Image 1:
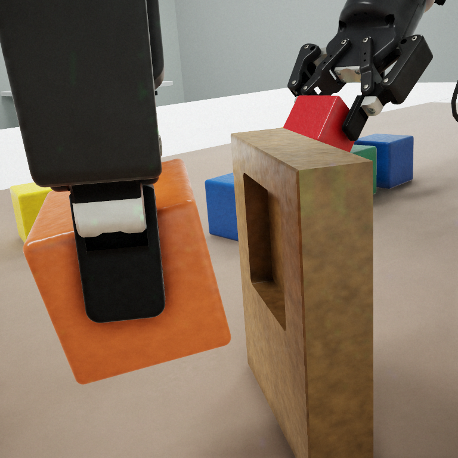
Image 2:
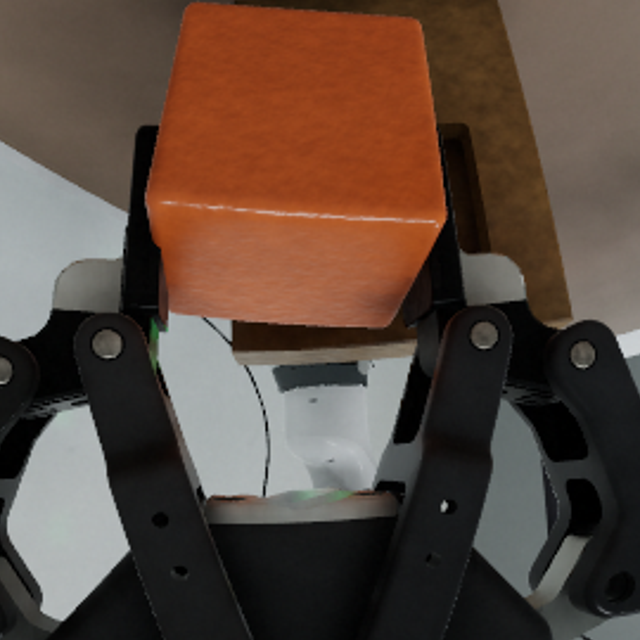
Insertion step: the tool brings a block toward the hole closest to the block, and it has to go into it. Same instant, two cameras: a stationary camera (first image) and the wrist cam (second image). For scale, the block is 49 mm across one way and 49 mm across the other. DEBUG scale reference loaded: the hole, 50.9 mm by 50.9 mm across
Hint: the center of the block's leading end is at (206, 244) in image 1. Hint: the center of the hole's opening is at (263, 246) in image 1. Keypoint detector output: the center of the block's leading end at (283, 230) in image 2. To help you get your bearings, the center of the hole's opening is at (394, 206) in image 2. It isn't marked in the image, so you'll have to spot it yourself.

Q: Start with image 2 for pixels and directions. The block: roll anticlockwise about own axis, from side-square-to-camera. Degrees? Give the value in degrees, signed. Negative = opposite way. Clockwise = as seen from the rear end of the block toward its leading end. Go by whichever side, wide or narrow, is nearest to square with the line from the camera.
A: 4
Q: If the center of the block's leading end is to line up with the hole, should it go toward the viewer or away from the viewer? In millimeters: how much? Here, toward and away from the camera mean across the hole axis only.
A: away, 21.2 mm
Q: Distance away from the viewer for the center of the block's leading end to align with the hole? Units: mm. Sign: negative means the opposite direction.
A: 21.2
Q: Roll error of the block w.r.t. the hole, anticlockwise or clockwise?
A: clockwise
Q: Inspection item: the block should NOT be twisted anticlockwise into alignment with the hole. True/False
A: False
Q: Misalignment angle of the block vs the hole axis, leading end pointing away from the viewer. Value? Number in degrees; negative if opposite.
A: -10
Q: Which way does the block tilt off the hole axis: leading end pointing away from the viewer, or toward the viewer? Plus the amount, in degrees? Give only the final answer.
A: toward, 10°
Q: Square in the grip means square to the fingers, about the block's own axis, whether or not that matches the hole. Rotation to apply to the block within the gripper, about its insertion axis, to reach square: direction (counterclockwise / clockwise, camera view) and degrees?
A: counterclockwise, 5°
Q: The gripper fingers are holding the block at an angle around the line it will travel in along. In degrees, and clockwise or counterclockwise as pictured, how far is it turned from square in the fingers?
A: 5 degrees, clockwise
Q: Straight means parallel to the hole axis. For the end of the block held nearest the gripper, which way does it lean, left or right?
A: right
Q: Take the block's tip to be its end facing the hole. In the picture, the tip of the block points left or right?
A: left
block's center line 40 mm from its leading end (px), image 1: (87, 276)
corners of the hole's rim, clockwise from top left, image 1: (242, 171), (279, 199), (286, 333), (250, 282)
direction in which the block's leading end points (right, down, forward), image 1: [0.97, -0.26, 0.05]
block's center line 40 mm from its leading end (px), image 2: (298, 127)
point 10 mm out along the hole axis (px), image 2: (399, 193)
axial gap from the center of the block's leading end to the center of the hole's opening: 27.1 mm
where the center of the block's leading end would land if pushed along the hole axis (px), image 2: (285, 264)
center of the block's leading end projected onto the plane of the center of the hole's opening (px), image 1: (285, 232)
